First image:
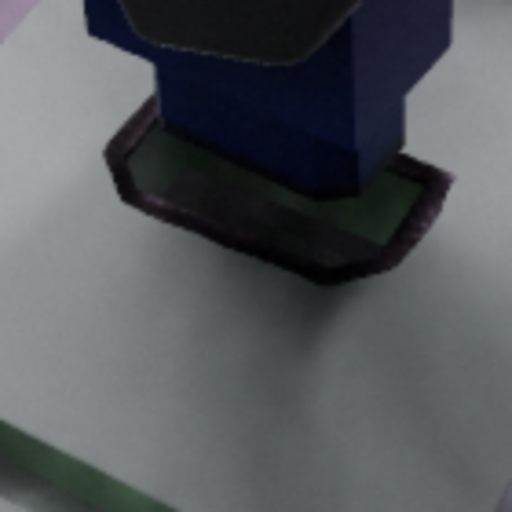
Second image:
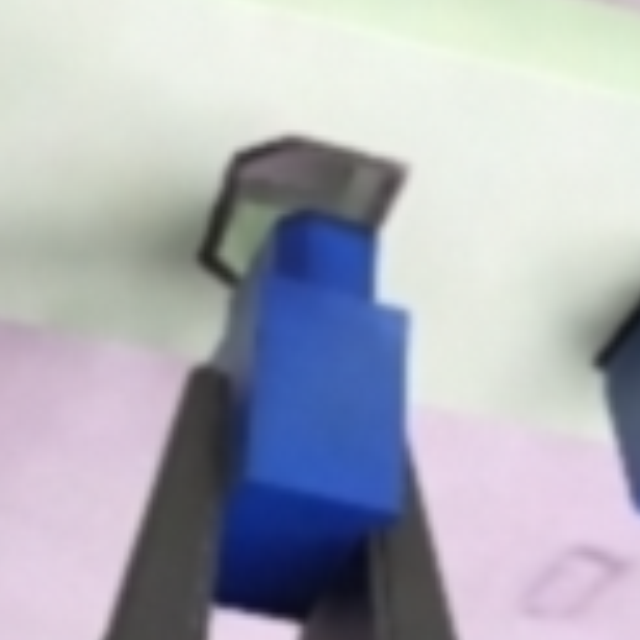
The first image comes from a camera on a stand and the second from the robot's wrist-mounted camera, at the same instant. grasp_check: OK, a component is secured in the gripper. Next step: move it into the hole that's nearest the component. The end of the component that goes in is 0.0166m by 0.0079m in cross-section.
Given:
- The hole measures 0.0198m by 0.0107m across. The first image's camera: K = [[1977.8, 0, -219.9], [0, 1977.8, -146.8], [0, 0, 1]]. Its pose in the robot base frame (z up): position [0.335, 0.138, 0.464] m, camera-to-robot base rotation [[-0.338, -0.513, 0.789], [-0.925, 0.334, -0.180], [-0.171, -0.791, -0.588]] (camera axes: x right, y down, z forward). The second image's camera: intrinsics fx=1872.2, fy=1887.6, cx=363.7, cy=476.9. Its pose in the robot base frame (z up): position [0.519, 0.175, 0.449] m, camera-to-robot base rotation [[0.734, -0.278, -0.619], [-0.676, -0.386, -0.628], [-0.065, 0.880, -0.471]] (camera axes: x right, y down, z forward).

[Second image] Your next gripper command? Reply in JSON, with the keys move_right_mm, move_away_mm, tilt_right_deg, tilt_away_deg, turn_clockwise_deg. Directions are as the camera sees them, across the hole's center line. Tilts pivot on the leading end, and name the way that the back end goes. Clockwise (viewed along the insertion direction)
{"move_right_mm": -0.6, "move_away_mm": -0.3, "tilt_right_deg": -1, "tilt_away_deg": 1, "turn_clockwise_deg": -6}
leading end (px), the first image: [269, 132]
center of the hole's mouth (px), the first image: [265, 178]
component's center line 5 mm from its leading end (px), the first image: [266, 79]
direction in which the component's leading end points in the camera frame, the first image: [0.18, 0.80, 0.57]
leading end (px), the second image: [297, 270]
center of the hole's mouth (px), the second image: [294, 226]
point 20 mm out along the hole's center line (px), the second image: [274, 435]
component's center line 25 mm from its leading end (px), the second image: [277, 541]
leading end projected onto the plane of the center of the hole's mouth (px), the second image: [301, 228]
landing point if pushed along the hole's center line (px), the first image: [271, 174]
